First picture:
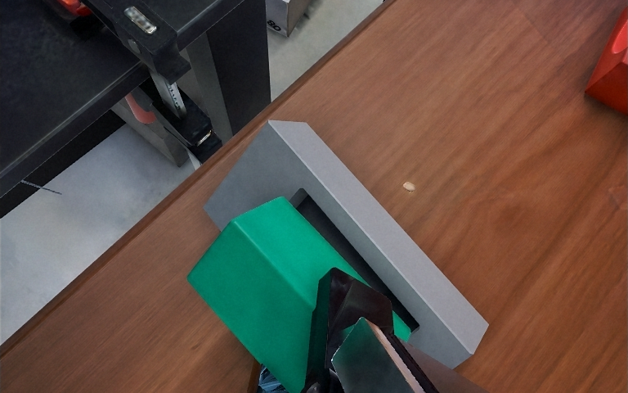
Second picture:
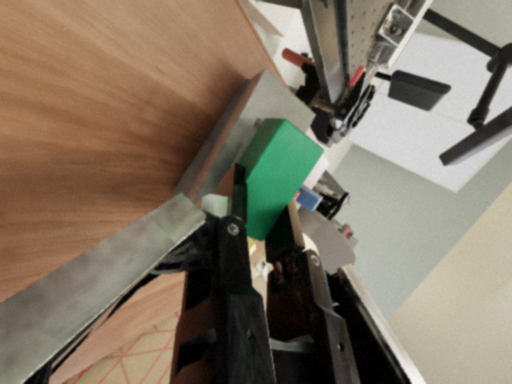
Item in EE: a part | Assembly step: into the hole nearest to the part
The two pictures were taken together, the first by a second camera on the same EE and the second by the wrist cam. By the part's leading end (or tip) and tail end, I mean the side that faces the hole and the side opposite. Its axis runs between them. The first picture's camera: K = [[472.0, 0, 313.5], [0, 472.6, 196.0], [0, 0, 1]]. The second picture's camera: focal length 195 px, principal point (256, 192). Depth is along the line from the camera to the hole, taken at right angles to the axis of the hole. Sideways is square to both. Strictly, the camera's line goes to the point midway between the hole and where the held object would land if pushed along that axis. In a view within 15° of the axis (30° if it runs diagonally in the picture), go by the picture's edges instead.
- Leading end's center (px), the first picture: (320, 286)
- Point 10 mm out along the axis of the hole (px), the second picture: (258, 172)
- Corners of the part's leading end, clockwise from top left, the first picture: (282, 193), (414, 330), (356, 376), (238, 247)
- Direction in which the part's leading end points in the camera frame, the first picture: [0.43, -0.22, 0.88]
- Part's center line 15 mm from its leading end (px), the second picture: (264, 179)
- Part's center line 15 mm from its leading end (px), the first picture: (299, 305)
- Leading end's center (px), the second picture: (256, 172)
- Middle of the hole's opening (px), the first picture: (330, 279)
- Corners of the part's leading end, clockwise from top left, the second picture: (264, 116), (299, 143), (250, 218), (213, 201)

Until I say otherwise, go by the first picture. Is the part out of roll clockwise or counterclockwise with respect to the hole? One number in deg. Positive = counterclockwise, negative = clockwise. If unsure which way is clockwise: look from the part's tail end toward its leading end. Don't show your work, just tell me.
0

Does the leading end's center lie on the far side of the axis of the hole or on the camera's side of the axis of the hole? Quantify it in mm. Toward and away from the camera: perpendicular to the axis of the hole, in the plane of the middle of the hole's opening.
0.2 mm to the far side
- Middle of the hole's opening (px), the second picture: (253, 170)
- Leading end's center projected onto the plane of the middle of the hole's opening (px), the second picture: (252, 170)
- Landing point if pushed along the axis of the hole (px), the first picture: (330, 280)

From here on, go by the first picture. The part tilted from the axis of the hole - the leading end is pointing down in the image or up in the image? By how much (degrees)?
8° up

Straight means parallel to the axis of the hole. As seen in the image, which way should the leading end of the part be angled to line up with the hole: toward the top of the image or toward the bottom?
bottom
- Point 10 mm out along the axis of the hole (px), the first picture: (316, 287)
